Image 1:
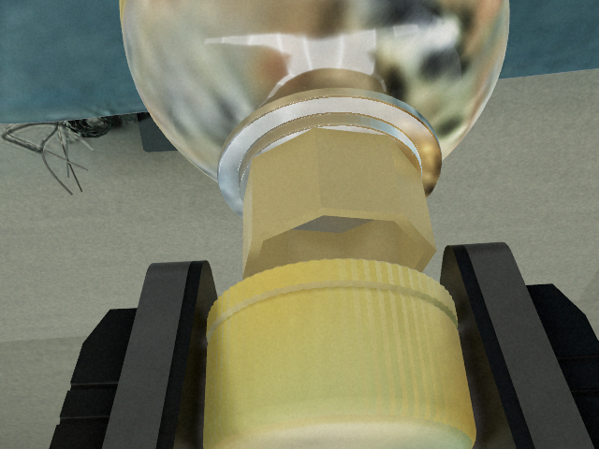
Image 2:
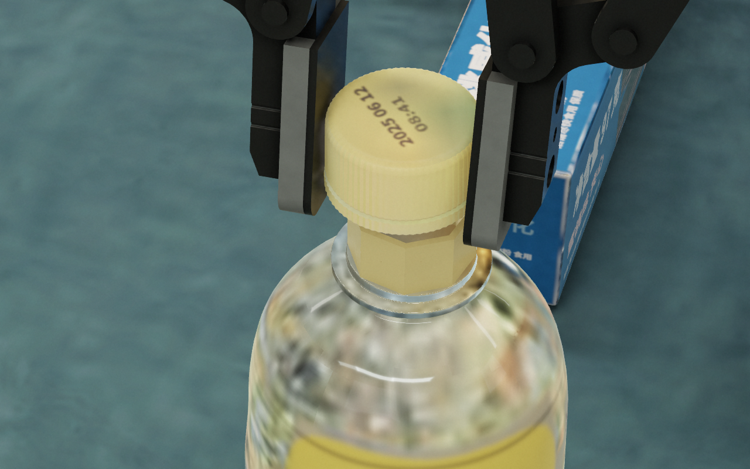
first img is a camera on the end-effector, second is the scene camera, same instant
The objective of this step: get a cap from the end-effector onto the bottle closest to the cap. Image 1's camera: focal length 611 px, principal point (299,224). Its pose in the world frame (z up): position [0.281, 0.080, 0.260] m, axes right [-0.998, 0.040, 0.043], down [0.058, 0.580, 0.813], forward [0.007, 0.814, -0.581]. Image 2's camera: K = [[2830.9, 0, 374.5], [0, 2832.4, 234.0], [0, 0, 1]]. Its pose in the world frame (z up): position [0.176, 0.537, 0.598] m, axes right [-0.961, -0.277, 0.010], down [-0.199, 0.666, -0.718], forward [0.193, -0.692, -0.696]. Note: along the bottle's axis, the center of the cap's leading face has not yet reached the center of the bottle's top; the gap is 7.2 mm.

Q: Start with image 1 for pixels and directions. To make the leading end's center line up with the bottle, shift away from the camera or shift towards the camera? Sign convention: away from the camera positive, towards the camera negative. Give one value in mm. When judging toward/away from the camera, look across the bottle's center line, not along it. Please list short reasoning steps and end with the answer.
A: Image 1: leading end at (330,322), bottle at (337,265)
Image 2: leading end at (403,180), bottle at (412,202)
Let g be the gap along the axis, d the offset away from image 1's camera, and s the offset to the right in image 1
s ≈ -1.5 mm
In image 1 it looks 7.1 mm out along the axis: 0.85 g + 0.52 d + 0.01 s = 7.1
In image 2 it looks 4.3 mm out along the axis: 0.73 g - 0.67 d - 0.14 s = 4.3
Solving: g = 7.3 mm, d = 1.8 mm
Answer: -1.8

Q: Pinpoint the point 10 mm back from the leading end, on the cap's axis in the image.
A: (335,400)

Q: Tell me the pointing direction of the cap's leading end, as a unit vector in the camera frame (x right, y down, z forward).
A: [-0.03, -0.81, 0.58]

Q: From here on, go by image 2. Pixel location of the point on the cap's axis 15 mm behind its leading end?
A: (404,122)

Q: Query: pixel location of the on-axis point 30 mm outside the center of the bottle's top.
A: (415,86)

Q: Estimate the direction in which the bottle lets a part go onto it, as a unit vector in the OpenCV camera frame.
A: [-0.01, 0.72, 0.70]

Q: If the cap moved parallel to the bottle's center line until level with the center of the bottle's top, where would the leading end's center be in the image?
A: (403,207)

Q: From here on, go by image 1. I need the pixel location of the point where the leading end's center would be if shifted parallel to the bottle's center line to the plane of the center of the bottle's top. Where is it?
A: (326,273)
